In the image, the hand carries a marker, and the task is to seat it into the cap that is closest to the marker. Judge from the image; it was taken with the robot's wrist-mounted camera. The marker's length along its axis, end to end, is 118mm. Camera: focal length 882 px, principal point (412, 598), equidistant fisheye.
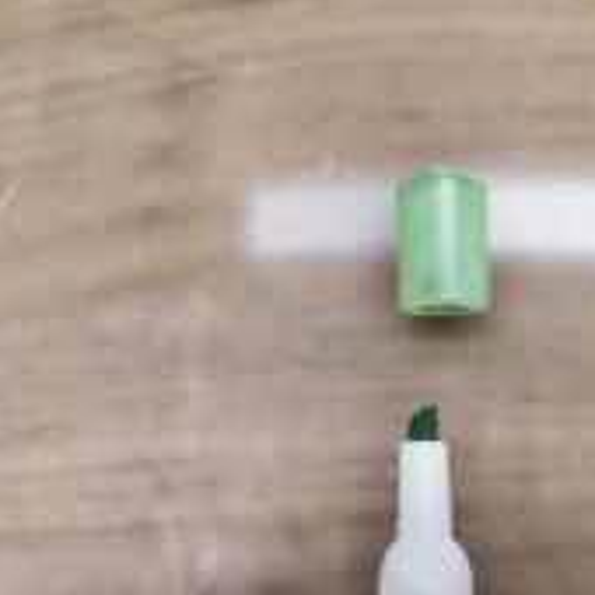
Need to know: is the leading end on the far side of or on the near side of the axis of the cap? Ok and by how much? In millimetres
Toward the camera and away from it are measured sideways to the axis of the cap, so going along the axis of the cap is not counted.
Unclear from this view: probably between 22.0 mm to the near side and 2.0 mm to the near side. A closer look or another angle would help.

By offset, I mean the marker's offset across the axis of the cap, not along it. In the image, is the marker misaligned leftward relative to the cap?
Yes

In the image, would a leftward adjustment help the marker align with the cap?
No

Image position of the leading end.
(427, 404)

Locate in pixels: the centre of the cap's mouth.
(444, 309)

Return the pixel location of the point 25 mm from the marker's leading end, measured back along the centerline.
(429, 549)

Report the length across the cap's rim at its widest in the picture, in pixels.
53 px

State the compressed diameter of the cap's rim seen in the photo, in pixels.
7 px

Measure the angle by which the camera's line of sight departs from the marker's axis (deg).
83.0°

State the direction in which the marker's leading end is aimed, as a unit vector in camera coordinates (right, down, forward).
[-0.02, -1.00, -0.10]

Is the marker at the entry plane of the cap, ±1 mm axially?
no

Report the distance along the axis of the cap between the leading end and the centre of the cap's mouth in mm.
17.4 mm

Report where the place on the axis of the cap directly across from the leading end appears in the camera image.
(446, 405)

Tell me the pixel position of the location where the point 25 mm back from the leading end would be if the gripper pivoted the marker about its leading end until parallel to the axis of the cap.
(430, 548)
